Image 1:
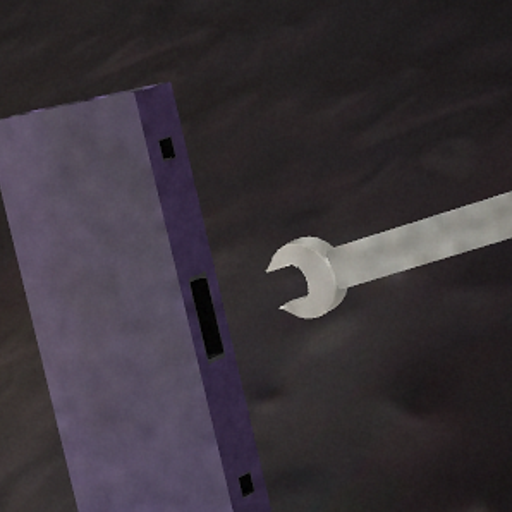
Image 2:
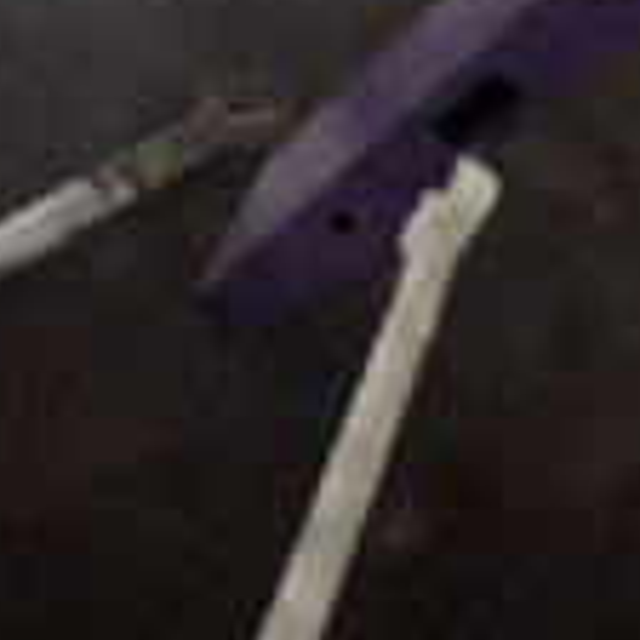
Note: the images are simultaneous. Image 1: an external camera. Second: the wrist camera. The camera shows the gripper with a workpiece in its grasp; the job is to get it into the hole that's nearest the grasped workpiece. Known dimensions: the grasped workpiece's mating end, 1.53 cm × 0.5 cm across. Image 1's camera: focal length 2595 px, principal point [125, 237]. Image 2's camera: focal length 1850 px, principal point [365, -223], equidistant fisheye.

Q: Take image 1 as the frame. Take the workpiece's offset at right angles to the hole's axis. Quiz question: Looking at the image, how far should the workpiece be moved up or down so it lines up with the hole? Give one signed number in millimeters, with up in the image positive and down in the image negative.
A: -4 mm

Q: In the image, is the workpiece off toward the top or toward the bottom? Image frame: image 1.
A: Top

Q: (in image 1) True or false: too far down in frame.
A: False

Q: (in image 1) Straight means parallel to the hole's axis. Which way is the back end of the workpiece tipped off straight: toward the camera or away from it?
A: The back end is tipped toward the camera.

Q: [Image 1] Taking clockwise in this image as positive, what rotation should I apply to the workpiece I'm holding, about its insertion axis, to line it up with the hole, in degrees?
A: +4°

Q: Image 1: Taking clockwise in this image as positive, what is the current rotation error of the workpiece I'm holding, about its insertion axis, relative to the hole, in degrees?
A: -4°

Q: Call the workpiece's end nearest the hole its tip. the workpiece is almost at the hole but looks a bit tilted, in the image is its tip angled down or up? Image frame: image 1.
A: its tip is angled down.

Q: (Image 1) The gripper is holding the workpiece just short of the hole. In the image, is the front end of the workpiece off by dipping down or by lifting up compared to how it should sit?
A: down
